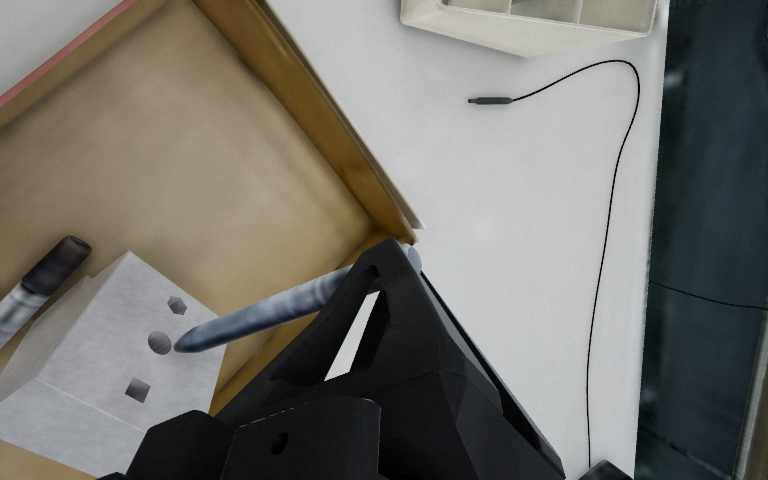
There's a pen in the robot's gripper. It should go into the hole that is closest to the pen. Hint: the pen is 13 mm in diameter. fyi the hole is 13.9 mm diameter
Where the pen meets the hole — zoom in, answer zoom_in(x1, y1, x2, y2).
zoom_in(110, 280, 250, 420)
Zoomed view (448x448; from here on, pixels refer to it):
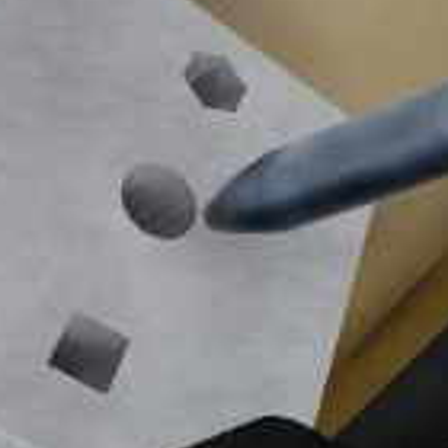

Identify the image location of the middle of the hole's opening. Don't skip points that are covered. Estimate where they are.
[160, 200]

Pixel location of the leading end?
[221, 213]

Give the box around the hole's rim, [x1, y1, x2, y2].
[121, 162, 196, 239]

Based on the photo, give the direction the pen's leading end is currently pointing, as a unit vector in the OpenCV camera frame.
[-0.81, 0.34, 0.48]

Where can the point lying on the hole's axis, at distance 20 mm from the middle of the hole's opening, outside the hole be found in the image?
[245, 142]

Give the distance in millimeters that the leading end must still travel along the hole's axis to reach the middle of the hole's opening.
9.0 mm

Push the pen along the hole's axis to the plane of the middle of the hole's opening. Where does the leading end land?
[183, 238]

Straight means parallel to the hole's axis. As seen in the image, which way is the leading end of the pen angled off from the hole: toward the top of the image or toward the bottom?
top

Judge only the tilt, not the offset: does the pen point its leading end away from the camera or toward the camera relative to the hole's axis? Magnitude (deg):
18° away

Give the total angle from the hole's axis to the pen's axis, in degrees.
19
